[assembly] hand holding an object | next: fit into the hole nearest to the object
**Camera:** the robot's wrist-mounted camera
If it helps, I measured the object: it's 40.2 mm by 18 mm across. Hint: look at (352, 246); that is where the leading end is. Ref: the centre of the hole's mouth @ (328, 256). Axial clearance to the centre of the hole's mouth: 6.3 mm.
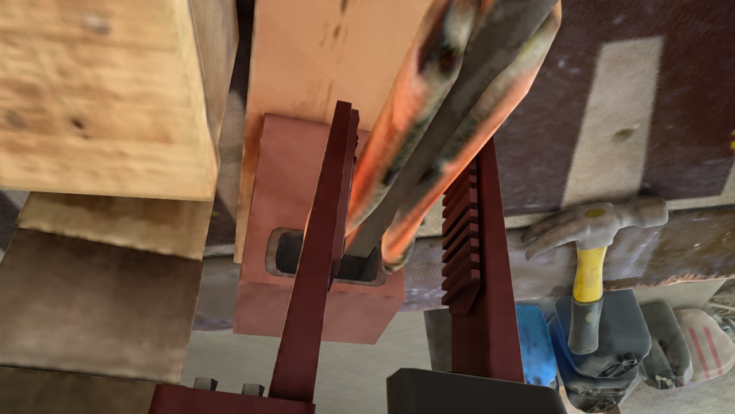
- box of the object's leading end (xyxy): [301, 218, 399, 275]
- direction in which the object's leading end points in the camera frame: [-0.22, 0.38, 0.90]
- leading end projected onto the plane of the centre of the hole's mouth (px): (348, 255)
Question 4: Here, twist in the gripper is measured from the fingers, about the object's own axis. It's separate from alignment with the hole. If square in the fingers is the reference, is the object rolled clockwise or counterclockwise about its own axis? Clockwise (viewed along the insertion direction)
counterclockwise
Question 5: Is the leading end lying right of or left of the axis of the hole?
right
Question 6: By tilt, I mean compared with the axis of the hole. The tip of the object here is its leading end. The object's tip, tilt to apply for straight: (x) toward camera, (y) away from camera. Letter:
x
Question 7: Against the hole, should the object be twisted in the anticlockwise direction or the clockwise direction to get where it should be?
anticlockwise
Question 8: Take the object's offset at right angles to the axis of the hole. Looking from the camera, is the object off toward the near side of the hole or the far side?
Far side
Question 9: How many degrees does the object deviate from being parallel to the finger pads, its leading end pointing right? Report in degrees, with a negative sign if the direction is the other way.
-1.2
